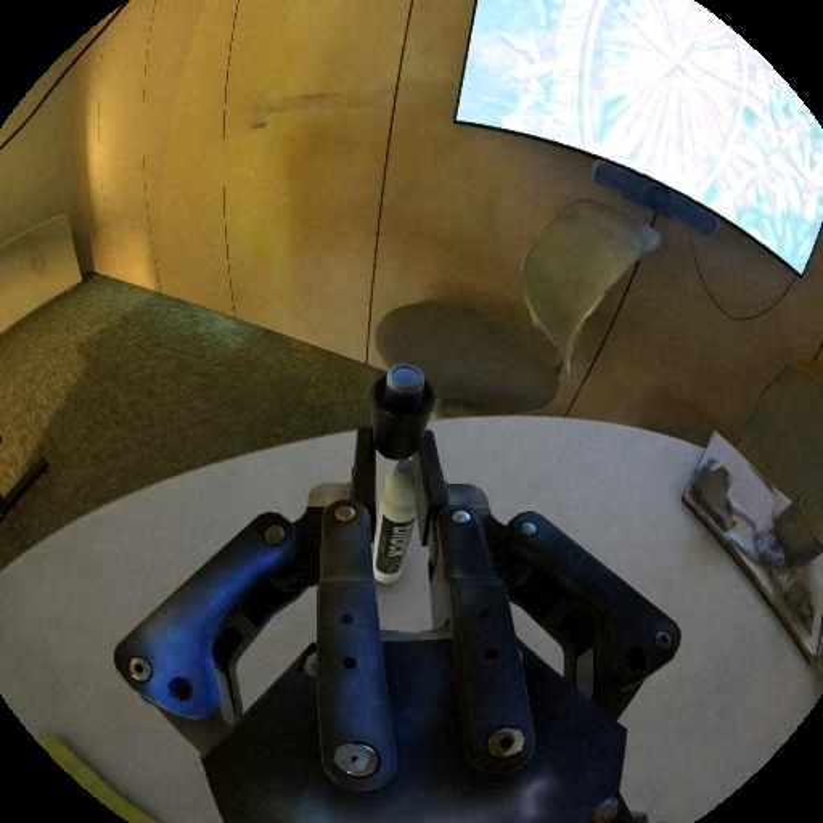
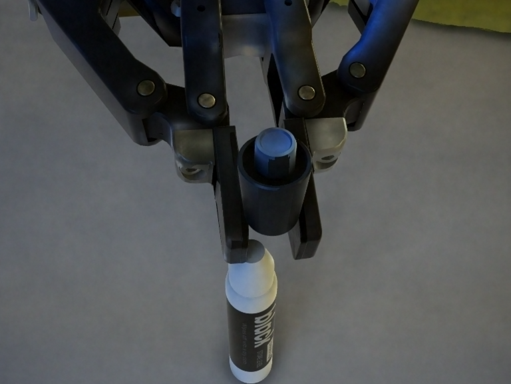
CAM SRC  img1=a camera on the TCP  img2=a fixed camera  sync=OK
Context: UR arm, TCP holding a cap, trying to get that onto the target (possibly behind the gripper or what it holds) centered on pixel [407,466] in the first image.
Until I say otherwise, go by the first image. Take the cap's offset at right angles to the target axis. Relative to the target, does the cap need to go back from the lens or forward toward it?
Back from the lens, 3.6 mm.
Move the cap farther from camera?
Yes
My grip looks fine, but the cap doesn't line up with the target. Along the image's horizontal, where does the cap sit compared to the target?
To the left of it.
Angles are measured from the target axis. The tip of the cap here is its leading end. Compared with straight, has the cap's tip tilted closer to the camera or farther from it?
Farther from the camera.
